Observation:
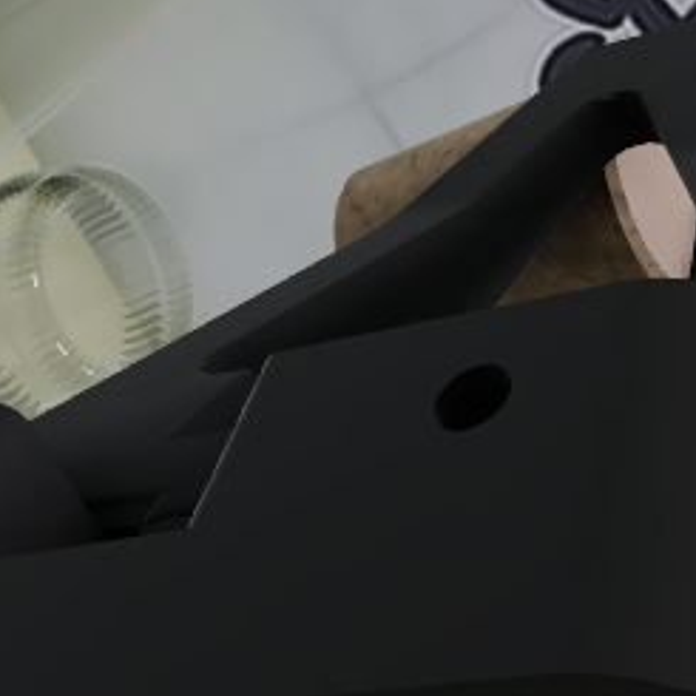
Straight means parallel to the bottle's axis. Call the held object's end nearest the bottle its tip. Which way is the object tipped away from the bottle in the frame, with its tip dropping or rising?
rising

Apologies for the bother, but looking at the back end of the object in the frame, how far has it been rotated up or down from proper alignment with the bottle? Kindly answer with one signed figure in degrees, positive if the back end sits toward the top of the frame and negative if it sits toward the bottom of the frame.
-7°

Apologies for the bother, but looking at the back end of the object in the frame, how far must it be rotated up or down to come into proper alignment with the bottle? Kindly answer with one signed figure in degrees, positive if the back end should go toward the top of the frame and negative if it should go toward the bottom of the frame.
+7°

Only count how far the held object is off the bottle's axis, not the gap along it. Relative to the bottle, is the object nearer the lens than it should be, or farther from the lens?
Nearer

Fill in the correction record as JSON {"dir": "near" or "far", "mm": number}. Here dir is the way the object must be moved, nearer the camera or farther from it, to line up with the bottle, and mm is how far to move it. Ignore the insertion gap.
{"dir": "far", "mm": 1.4}

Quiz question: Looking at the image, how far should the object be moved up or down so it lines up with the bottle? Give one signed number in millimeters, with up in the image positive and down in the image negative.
+8.8 mm
